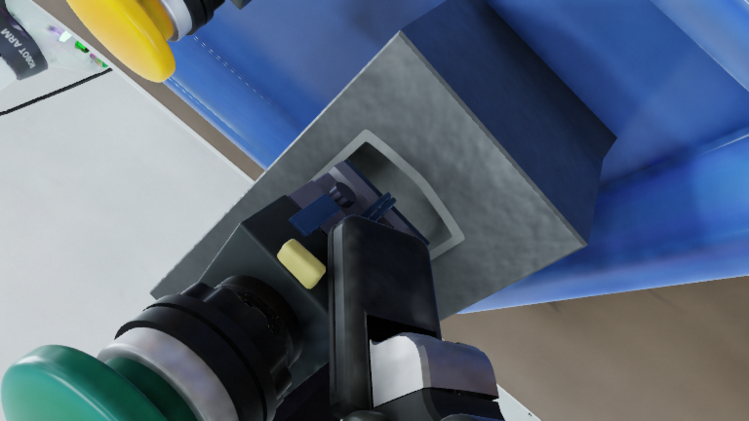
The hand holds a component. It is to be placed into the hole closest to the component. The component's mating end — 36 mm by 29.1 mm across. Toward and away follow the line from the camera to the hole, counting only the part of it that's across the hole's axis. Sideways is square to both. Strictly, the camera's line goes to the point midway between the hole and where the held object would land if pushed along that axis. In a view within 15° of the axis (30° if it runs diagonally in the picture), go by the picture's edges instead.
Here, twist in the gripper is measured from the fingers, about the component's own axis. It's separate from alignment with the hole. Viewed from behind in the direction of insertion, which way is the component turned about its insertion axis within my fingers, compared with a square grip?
Anticlockwise
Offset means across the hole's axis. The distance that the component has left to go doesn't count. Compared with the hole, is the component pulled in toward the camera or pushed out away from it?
Pulled in
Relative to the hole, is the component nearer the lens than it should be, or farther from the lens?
Nearer
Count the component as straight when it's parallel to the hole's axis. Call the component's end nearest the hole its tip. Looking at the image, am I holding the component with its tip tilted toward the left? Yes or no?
No
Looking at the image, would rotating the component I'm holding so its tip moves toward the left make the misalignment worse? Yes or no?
No
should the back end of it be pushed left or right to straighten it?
right
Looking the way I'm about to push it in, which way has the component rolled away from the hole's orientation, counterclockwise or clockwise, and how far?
Counterclockwise, 7°.
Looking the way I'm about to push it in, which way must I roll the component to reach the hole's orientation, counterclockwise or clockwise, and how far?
Clockwise, 7°.
